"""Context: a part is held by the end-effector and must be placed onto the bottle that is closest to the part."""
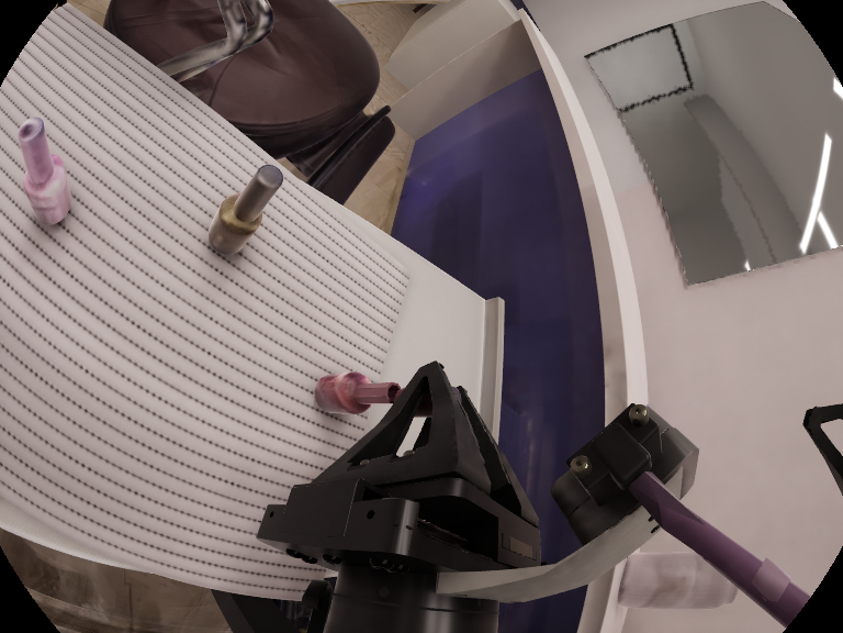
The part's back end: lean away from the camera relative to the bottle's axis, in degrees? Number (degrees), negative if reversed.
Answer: 0.6
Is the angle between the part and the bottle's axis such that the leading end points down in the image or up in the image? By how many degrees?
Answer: Down, 0.2°
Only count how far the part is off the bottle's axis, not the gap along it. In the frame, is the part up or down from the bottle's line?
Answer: It's down from the line in the frame.
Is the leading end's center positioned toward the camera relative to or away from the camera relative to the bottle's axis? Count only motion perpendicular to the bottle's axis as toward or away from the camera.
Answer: Away
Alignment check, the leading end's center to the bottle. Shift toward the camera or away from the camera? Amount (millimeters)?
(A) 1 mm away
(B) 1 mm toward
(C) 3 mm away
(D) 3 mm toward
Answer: D
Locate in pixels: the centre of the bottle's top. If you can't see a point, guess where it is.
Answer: (394, 393)
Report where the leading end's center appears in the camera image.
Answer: (404, 402)
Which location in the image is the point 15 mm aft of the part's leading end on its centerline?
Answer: (424, 402)
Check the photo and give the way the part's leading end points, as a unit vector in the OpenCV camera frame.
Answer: [-0.73, 0.19, 0.66]
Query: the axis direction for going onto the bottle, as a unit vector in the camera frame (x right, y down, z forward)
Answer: [-0.72, 0.19, 0.67]
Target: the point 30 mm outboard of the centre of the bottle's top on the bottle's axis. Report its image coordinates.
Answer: (435, 391)
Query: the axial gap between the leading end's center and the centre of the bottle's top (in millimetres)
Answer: 4 mm
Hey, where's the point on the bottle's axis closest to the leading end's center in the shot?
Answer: (399, 393)
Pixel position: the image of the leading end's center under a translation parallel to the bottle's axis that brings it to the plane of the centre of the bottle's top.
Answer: (398, 402)
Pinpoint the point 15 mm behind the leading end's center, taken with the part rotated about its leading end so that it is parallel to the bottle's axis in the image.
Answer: (424, 402)
